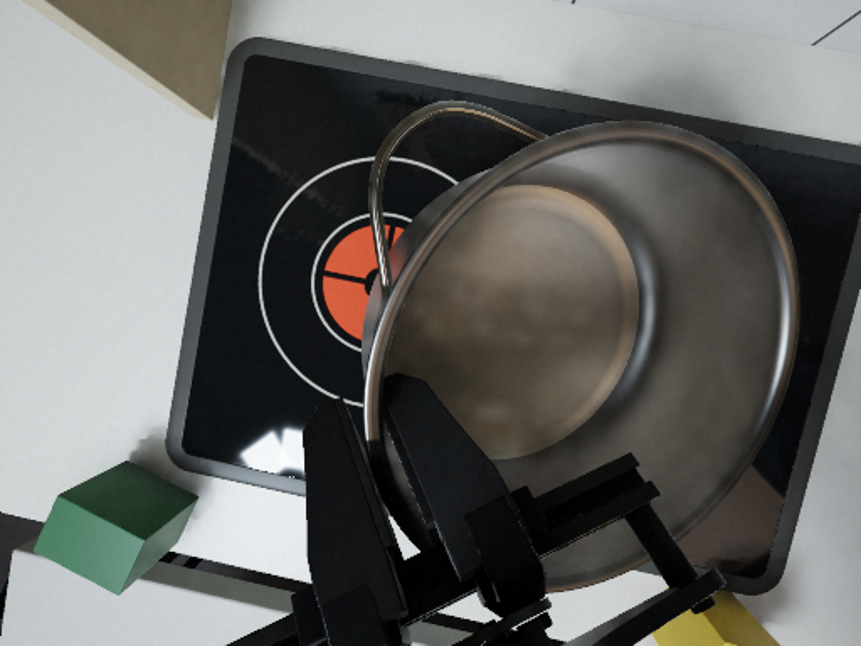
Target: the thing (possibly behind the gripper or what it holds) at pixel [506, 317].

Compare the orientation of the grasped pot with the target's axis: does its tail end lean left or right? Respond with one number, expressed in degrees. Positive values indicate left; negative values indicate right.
-19
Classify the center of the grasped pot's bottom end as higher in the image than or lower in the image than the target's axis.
lower
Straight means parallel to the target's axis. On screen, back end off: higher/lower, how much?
Lower, 12°
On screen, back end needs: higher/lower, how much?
Higher, 12°
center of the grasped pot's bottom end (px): (516, 331)
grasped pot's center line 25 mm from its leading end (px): (553, 353)
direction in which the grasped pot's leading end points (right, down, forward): [-0.28, -0.26, 0.93]
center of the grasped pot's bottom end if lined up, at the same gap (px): (518, 322)
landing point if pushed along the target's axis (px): (505, 324)
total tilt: 22°
